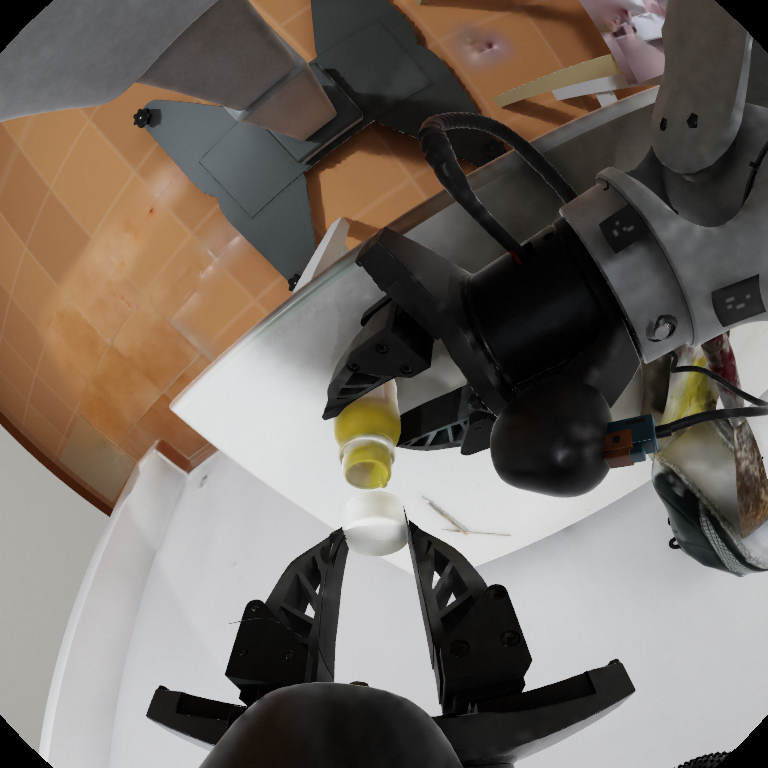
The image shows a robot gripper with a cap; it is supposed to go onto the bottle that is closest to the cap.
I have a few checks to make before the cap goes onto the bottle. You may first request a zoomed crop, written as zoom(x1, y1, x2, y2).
zoom(290, 430, 430, 570)
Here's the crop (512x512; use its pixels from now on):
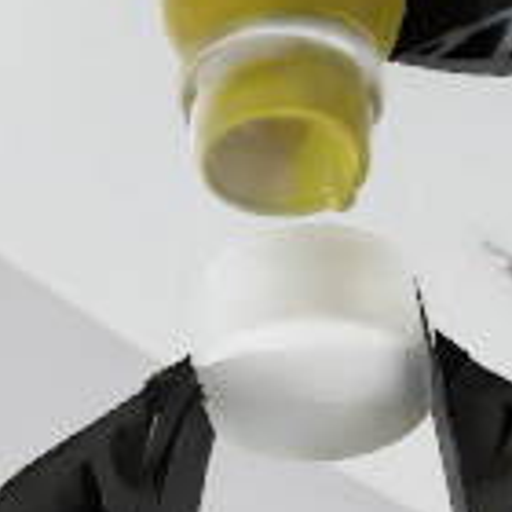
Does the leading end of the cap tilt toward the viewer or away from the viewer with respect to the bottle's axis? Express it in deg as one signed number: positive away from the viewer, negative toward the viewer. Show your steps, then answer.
If it were straight, the cap would be seen about 57° from end-on
It's seen about 50° from end-on
Its back end leans 57 - 50 = 7° toward the viewer, so its leading end points away from the viewer
Final answer: 7
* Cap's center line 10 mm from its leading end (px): [314, 359]
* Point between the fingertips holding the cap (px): [314, 318]
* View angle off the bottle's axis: 51°
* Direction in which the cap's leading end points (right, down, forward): [-0.04, -0.48, 0.88]
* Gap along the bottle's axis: 22.9 mm
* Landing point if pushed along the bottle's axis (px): [308, 171]
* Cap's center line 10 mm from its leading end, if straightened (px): [313, 365]
